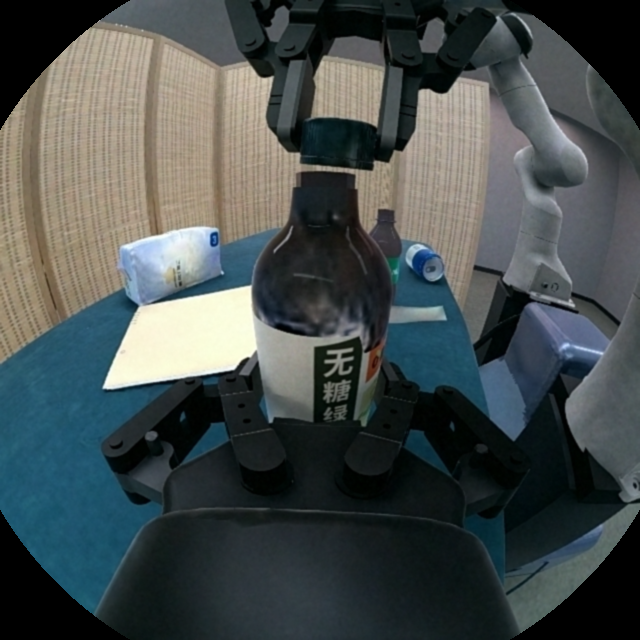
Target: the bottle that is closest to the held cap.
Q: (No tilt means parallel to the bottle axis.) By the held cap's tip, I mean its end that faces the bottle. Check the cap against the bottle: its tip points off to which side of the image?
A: Left

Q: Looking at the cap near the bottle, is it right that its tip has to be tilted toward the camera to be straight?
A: Yes

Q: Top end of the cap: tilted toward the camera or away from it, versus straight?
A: Toward

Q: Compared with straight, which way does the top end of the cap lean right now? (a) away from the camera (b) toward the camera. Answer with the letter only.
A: b

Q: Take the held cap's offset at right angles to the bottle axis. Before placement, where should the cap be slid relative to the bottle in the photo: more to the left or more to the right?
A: It should be slid more to the left.

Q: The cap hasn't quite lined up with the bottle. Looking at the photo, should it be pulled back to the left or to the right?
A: It should be pulled back to the left.
